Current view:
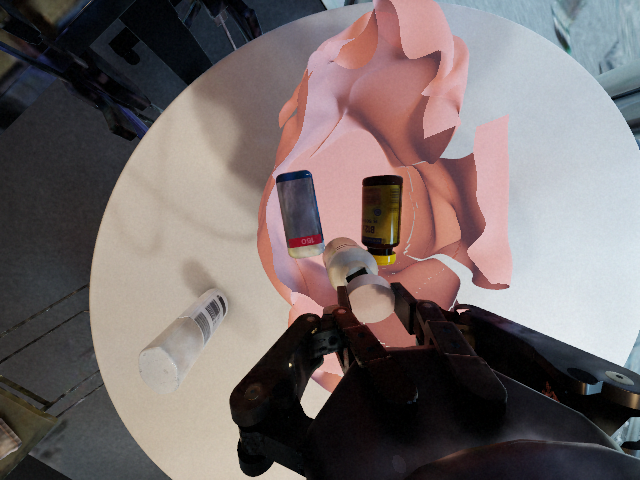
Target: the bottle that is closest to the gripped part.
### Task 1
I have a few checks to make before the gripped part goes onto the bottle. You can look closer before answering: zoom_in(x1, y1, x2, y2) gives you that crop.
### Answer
zoom_in(320, 240, 420, 340)
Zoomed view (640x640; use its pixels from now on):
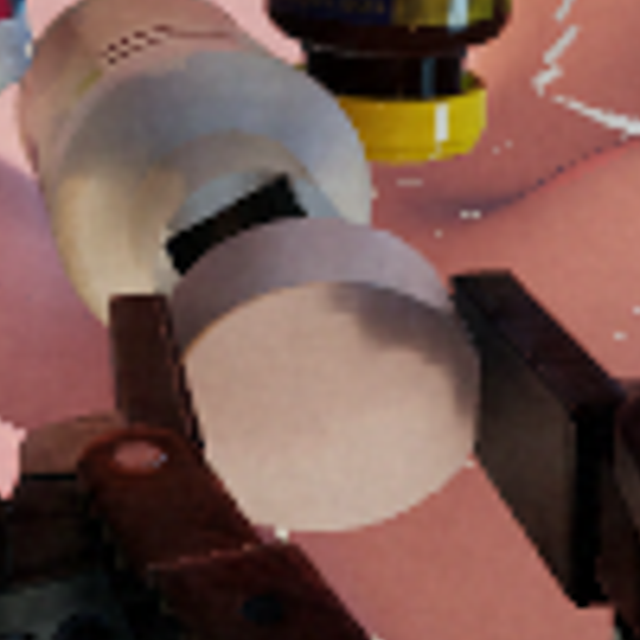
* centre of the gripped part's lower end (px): (303, 344)
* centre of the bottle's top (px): (254, 265)
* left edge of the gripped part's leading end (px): (155, 339)
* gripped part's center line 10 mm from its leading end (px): (319, 396)
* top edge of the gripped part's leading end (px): (317, 217)
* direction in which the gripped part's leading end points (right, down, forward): [0.03, -0.39, 0.92]
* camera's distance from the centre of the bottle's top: 20.0 cm
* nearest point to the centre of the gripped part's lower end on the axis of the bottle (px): (311, 345)
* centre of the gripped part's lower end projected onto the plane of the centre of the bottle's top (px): (247, 264)

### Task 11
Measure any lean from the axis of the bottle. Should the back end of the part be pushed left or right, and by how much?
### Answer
Right, 6°

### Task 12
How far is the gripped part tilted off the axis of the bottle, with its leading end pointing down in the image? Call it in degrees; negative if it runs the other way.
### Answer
-12

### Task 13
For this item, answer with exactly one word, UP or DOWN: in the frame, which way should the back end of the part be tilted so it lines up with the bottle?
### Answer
UP
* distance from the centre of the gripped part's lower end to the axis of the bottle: 1.0 mm
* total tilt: 14°
